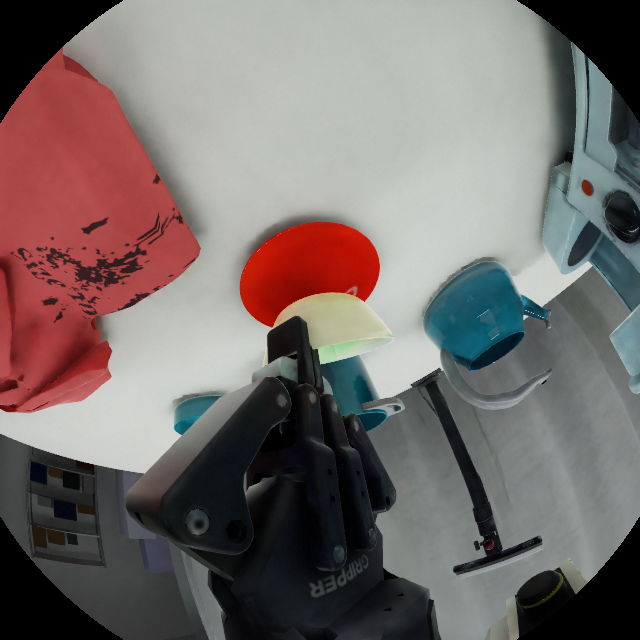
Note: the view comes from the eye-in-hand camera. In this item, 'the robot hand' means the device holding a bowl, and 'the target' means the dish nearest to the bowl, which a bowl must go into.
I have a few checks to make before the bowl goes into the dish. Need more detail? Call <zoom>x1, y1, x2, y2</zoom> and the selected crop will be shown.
<zoom>170, 170, 420, 420</zoom>
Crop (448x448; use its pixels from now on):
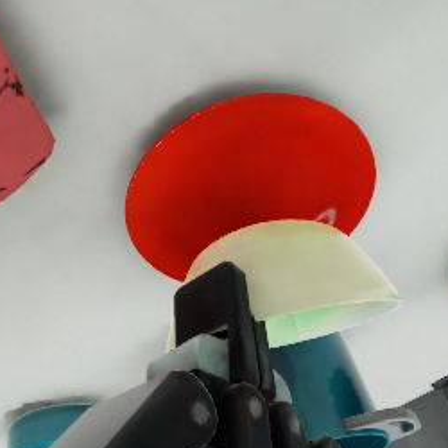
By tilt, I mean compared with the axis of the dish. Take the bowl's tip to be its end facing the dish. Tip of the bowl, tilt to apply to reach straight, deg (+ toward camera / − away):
-22°
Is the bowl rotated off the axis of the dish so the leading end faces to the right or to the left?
right
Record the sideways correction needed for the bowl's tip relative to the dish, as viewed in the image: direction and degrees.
Left, 6°
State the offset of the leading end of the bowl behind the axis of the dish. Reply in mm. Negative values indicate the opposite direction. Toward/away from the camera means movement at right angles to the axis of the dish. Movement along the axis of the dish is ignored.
-0.3
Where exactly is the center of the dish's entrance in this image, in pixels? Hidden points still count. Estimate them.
(252, 207)
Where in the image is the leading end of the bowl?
(263, 236)
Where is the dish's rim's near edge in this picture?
(221, 119)
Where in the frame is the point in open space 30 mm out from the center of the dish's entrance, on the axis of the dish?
(273, 267)
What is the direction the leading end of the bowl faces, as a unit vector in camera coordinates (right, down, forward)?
[-0.21, -0.94, 0.26]
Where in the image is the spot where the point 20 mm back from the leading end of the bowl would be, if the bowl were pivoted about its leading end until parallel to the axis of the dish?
(278, 279)
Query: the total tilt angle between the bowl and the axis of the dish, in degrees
22°
